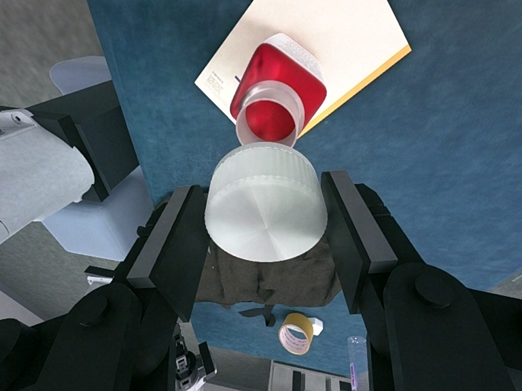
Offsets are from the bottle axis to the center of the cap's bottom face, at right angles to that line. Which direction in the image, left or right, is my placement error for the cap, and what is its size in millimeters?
Right, 7.1 mm
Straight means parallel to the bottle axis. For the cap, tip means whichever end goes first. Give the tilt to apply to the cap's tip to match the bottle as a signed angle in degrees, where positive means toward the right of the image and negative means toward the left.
+9°
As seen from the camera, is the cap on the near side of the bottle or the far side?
far
